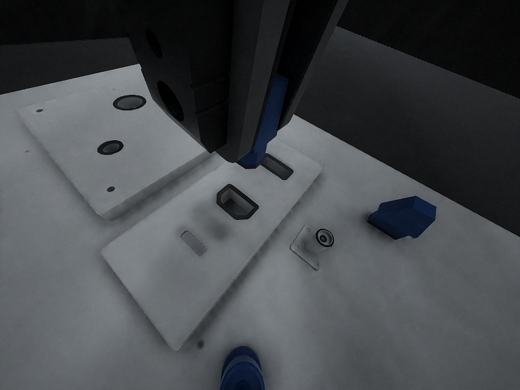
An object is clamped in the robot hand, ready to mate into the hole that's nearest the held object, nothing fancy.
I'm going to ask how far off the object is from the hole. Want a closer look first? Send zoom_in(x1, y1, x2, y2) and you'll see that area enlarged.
zoom_in(190, 120, 330, 260)
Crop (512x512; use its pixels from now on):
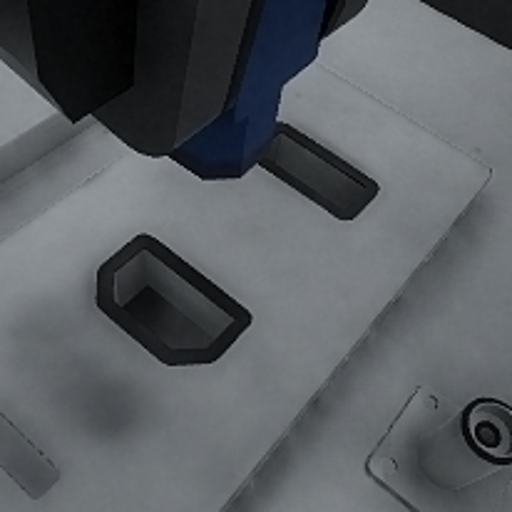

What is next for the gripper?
Move the object 2 mm left and 3 mm closer to the camera. Then push it straight in.

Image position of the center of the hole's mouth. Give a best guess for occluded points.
[165, 302]

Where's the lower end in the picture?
[180, 128]

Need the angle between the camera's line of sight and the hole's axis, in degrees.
29

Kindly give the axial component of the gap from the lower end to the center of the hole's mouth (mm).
31

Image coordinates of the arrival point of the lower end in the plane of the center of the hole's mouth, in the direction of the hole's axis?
[179, 283]
